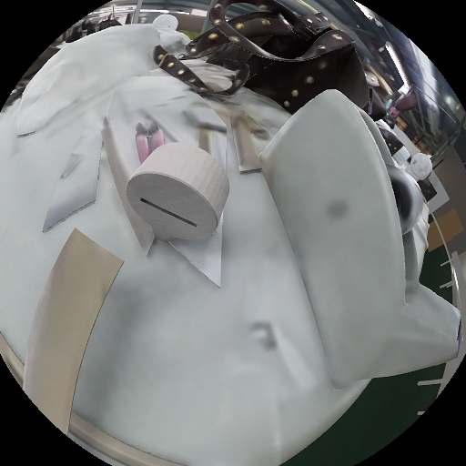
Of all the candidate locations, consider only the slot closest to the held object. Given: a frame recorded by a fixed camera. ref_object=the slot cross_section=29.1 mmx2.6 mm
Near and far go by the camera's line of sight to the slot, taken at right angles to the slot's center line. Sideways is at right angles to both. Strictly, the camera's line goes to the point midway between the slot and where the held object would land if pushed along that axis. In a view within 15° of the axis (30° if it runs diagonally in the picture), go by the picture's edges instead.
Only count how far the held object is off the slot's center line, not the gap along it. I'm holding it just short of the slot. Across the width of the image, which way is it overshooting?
To the left.
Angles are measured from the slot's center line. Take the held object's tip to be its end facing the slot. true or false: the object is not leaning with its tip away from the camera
true
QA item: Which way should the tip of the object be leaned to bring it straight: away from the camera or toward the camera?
The tip should be leaned 5° away from the camera.
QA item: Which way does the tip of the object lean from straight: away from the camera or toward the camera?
The tip leans 5° toward the camera.
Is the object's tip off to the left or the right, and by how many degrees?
The right, 2°
